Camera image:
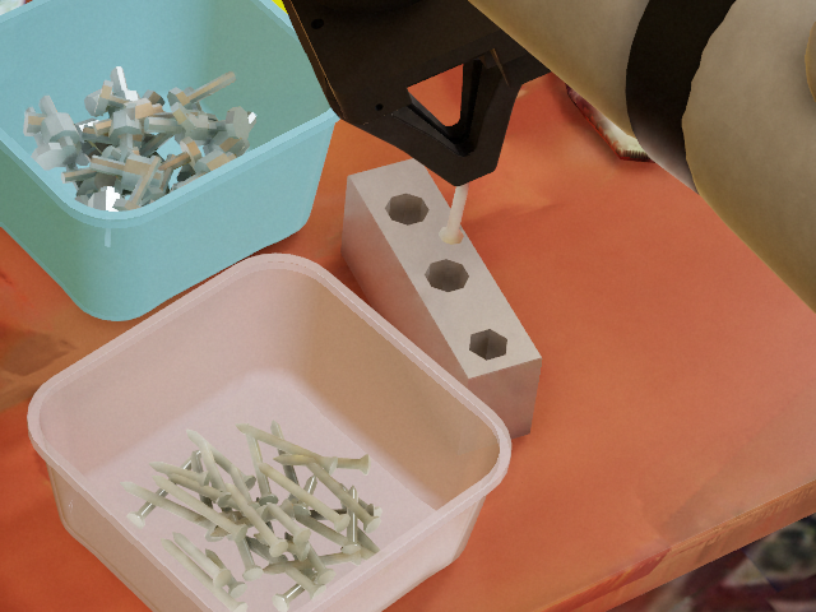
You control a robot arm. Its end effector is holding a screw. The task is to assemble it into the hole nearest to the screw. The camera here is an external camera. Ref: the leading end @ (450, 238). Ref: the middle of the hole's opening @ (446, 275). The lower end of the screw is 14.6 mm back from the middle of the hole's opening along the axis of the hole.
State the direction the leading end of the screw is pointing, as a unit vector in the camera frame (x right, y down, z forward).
[-0.17, 0.73, 0.66]

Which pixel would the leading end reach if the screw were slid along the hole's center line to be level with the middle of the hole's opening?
(446, 269)

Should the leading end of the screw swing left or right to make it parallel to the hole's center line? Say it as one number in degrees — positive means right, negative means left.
5

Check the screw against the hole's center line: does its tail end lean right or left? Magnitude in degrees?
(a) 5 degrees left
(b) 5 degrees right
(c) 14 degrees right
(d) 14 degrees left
b

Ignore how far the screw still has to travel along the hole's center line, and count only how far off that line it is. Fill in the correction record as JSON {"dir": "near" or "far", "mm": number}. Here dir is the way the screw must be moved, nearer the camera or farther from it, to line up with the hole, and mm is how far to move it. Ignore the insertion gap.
{"dir": "near", "mm": 2.5}

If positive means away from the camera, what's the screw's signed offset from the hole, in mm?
+2.5 mm

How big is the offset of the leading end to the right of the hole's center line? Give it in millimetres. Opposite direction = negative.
-0.4

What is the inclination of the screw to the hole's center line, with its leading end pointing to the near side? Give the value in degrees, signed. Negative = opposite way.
6

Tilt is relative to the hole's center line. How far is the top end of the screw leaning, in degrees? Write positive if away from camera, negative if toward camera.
+6°
